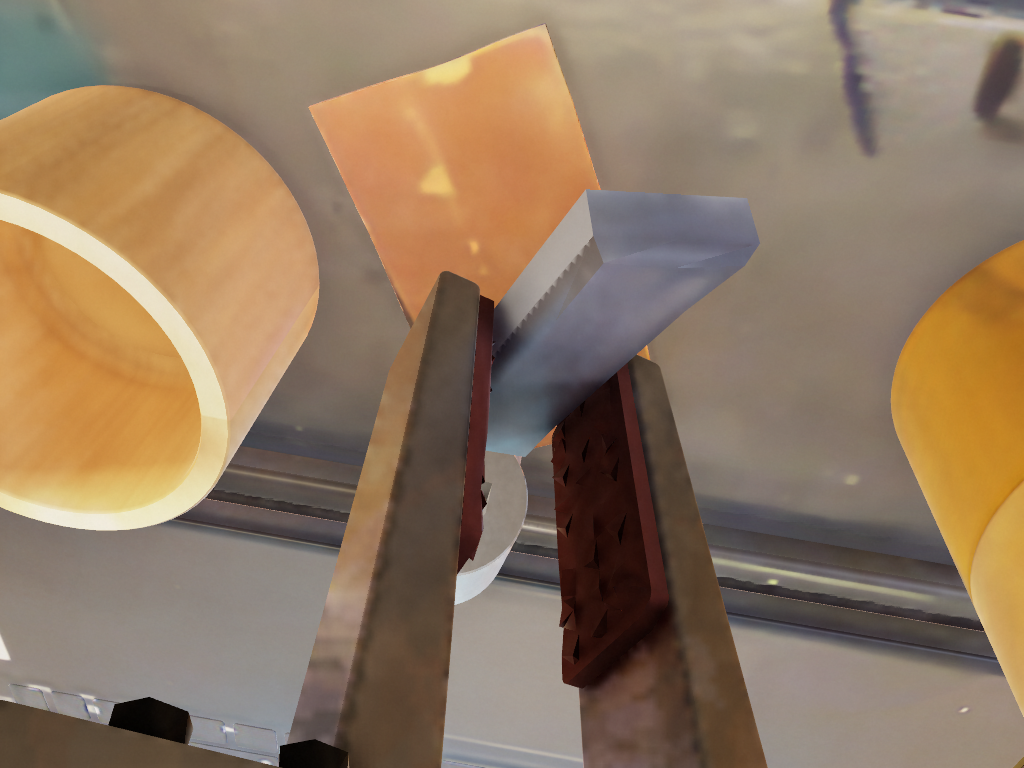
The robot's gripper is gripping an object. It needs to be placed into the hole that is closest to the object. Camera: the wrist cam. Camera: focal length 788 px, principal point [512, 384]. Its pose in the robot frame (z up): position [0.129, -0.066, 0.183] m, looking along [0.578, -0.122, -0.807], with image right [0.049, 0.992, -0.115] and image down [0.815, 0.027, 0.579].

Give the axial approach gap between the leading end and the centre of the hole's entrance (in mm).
54.9 mm
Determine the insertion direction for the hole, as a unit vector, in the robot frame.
[0.86, -0.23, -0.46]
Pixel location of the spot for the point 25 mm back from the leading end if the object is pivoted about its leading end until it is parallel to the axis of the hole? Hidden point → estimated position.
[495, 354]
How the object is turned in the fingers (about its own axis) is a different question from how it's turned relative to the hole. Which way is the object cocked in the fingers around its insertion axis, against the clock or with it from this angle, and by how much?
Against the clock, 15°
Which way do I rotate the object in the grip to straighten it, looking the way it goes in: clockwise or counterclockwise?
clockwise
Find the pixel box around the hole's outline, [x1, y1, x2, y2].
[400, 463, 492, 523]
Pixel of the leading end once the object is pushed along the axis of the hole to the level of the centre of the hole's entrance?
[454, 527]
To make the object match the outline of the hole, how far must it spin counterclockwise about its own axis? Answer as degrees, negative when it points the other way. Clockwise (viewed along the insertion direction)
-15
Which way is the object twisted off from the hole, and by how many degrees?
Counterclockwise, 15°
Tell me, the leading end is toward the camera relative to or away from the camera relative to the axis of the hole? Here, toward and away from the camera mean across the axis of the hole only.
Toward
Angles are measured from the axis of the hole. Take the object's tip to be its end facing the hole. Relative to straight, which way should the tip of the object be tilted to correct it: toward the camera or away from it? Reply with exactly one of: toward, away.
away
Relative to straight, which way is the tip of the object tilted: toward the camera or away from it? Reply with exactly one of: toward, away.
toward
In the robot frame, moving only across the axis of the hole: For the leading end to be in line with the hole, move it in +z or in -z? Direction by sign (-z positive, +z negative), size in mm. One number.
+6.1
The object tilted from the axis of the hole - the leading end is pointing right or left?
Left
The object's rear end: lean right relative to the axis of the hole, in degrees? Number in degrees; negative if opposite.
+17
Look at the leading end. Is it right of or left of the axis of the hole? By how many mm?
Right, 2.9 mm
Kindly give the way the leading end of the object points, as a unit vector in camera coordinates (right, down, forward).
[-0.43, 0.46, 0.77]
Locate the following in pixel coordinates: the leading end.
[477, 431]
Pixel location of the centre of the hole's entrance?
[447, 493]
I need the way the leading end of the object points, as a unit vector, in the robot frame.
[0.80, -0.51, -0.31]
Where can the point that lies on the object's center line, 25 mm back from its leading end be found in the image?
[557, 347]
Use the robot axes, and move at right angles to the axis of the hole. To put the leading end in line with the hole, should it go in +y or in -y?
-y
